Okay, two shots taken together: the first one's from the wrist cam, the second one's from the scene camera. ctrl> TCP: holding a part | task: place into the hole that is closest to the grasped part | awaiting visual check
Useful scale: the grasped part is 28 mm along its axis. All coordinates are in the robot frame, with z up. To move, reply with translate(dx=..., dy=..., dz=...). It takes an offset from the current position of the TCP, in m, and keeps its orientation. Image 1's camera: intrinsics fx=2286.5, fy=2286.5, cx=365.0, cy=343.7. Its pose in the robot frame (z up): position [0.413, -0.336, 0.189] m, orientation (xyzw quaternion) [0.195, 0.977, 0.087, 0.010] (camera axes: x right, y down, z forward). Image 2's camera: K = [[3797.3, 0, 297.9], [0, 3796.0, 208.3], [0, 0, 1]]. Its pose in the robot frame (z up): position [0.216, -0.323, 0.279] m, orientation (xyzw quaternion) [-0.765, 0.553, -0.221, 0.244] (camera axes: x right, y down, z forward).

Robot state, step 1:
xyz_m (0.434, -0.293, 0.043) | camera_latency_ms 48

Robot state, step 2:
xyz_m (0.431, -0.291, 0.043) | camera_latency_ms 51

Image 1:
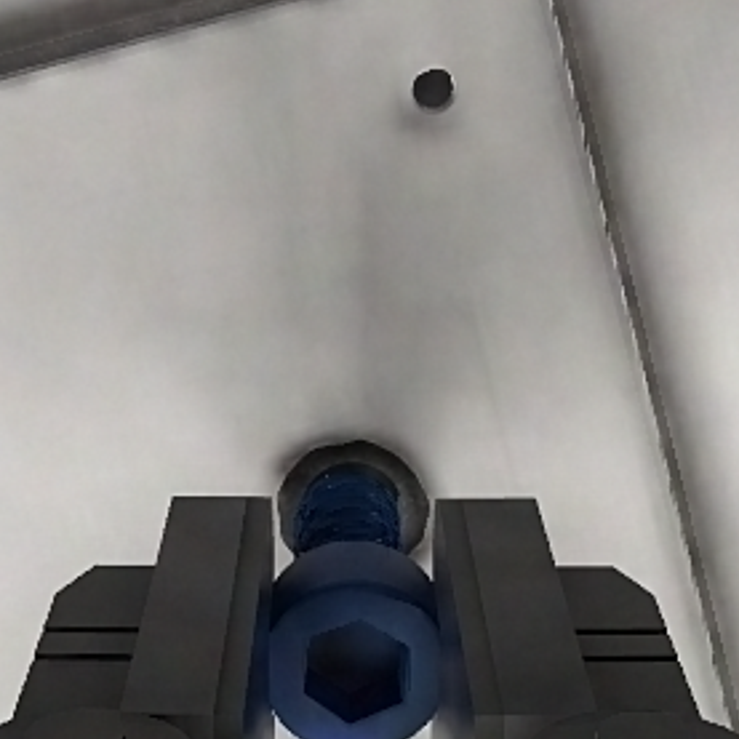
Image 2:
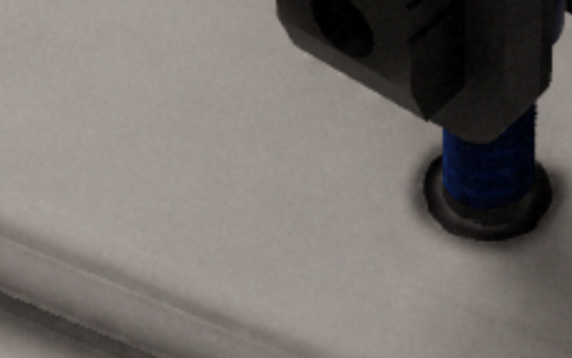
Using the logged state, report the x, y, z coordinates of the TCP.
(0.431, -0.291, 0.043)
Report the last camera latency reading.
51 ms
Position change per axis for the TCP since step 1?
(-0.003, 0.002, 0.000)
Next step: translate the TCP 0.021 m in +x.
translate(dx=0.021, dy=0.000, dz=0.000)
